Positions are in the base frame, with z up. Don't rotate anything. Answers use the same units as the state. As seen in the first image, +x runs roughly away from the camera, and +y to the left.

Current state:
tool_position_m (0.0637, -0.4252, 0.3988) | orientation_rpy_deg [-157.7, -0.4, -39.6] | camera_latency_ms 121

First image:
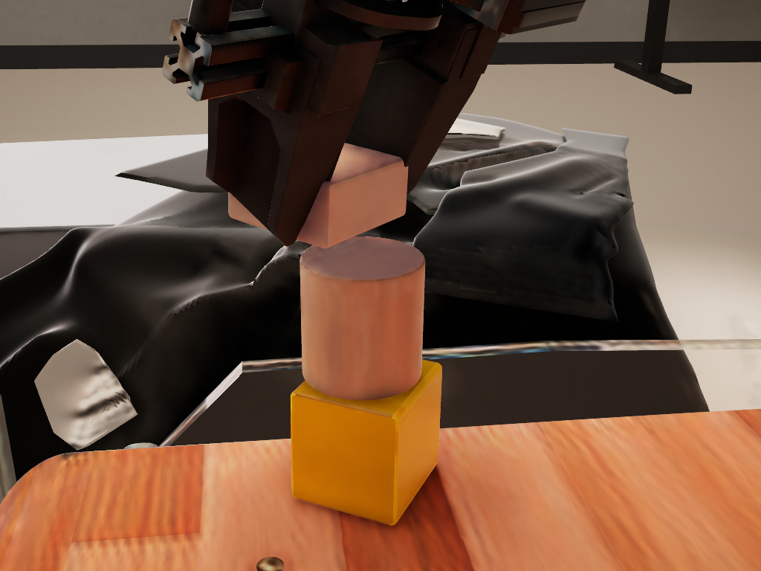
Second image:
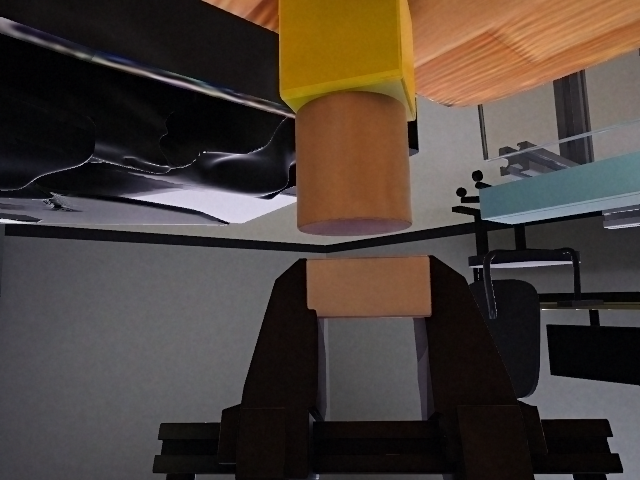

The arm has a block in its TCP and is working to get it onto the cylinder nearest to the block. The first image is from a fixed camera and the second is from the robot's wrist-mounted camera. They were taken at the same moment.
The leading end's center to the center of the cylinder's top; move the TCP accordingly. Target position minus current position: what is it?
(-0.0045, -0.0103, -0.0081)
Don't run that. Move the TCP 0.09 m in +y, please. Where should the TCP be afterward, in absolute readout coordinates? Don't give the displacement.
(0.0637, -0.3352, 0.3988)
